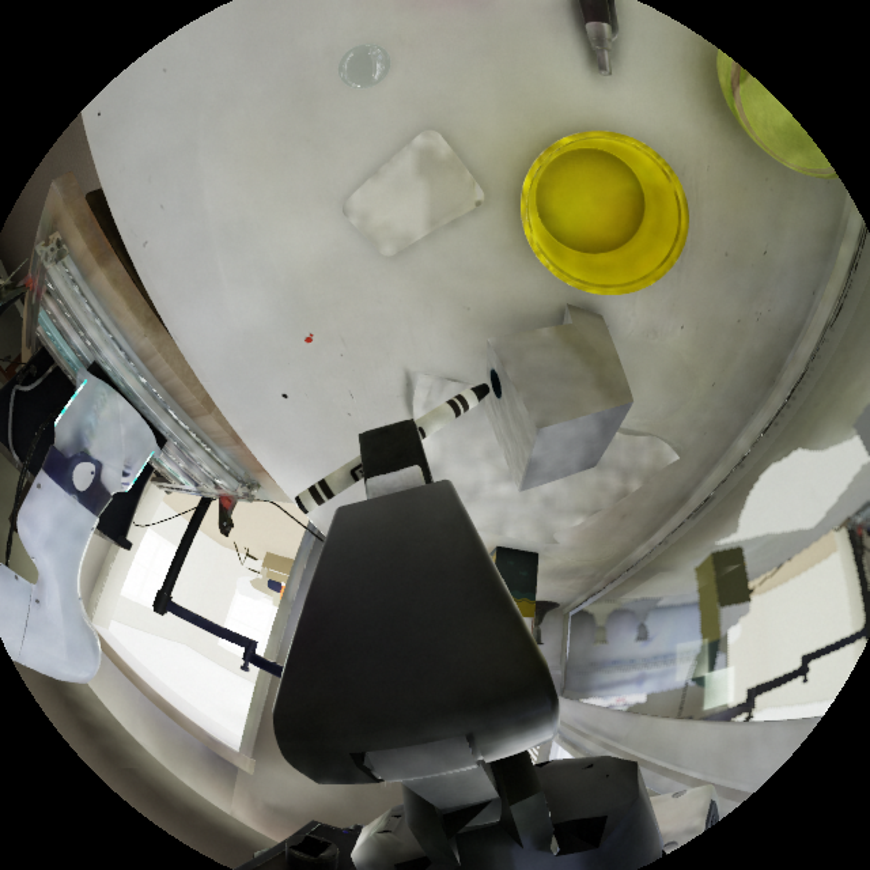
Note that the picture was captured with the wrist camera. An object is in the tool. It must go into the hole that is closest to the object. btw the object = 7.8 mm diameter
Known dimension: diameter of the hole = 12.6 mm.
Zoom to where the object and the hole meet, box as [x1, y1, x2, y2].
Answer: [400, 330, 540, 470]
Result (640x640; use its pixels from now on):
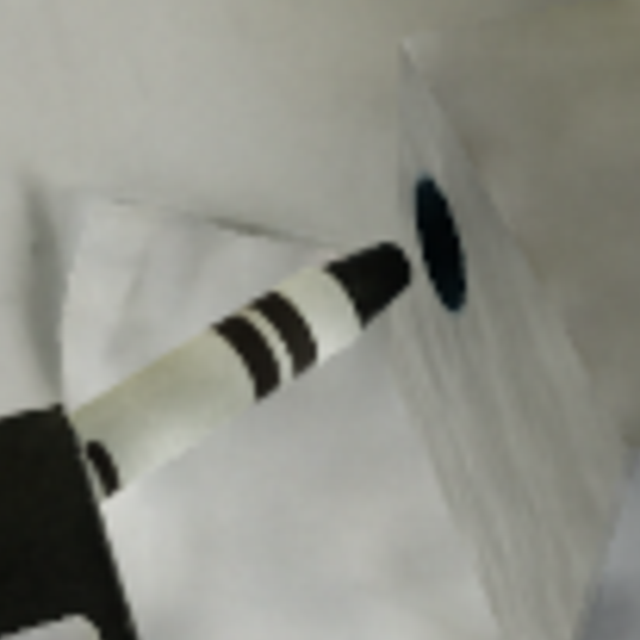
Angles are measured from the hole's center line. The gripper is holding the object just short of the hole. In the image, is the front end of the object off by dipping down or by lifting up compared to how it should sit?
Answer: up
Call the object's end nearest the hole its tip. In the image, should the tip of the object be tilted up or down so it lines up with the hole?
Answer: down
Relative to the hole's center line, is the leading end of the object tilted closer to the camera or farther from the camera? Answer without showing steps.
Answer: farther
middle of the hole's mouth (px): [439, 244]
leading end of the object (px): [400, 260]
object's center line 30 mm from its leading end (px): [139, 424]
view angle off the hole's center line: 74 deg
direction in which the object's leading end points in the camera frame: [0.80, -0.52, 0.31]
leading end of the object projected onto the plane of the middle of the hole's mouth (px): [425, 254]
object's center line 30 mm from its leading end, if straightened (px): [85, 339]
